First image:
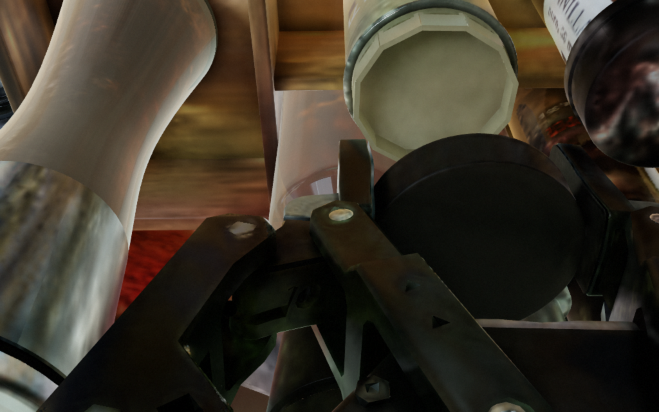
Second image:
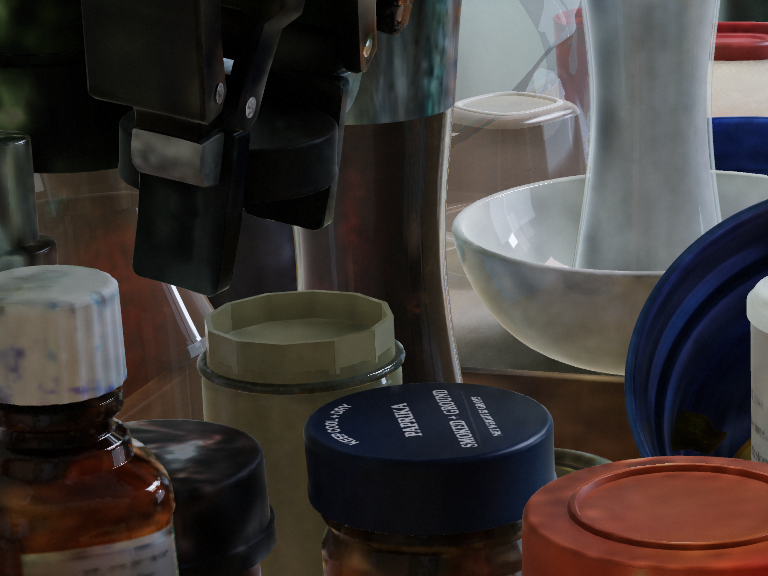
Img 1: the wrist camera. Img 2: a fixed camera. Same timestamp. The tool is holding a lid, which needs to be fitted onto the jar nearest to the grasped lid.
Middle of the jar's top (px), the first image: [434, 101]
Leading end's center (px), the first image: [464, 225]
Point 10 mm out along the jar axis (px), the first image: [439, 121]
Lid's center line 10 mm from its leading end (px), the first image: [472, 251]
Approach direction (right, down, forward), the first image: [0.00, -0.64, 0.77]
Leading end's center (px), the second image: [227, 173]
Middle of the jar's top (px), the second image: [298, 316]
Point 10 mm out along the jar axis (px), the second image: [296, 274]
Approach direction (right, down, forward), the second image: [0.04, 0.96, 0.27]
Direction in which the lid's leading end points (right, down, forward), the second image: [-0.03, 0.95, 0.31]
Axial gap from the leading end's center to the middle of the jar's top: 34.3 mm
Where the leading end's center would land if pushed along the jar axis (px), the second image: [236, 317]
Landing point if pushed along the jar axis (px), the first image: [445, 144]
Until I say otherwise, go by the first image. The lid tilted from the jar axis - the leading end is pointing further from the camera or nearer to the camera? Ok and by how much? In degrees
Further, 4.1°
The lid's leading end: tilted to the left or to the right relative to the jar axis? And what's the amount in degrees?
Left, 1.7°
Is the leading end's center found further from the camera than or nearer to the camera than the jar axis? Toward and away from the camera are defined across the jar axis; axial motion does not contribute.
Further
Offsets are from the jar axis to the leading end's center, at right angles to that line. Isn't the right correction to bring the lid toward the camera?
Yes
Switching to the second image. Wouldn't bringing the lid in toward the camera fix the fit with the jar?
Yes
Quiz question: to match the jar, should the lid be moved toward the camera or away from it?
Toward it
